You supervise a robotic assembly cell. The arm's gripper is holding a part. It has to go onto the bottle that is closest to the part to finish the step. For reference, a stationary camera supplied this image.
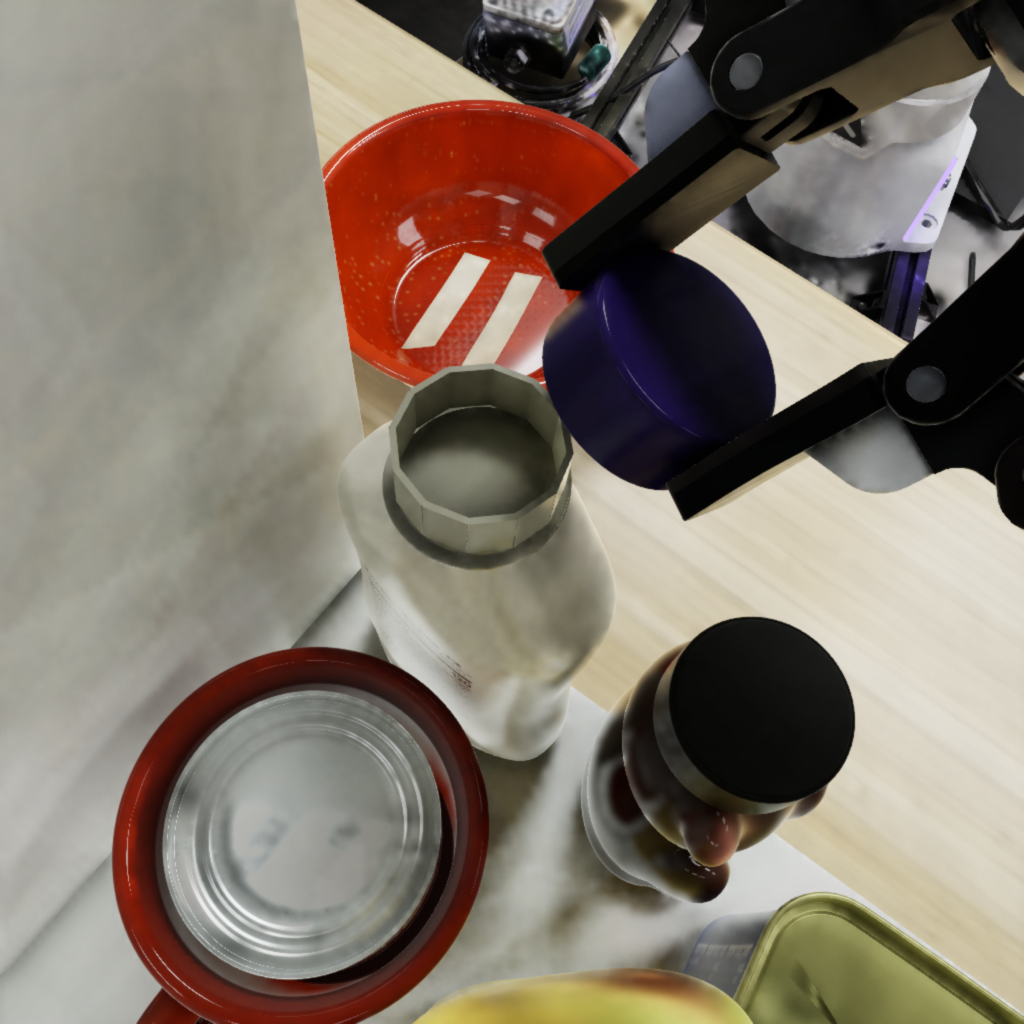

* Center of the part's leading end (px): (633, 391)
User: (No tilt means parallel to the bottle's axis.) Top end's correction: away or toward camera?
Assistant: toward
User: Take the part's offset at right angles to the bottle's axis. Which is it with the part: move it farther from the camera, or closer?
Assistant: Move it closer to the camera, 10 mm.
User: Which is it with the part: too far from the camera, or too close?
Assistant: Too far from the camera, 10 mm.
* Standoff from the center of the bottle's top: 12 mm
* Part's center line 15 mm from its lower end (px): (684, 350)
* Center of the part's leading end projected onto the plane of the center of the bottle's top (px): (622, 422)
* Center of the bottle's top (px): (481, 440)
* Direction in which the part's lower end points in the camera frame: [-0.51, 0.38, 0.77]
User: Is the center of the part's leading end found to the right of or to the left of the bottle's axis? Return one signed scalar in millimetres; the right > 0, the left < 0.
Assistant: 27
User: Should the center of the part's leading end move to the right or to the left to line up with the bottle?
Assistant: Left
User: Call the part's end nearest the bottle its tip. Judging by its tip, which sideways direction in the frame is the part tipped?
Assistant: Left
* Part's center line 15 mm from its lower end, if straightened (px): (648, 345)
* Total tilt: 27°
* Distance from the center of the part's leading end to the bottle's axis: 29 mm
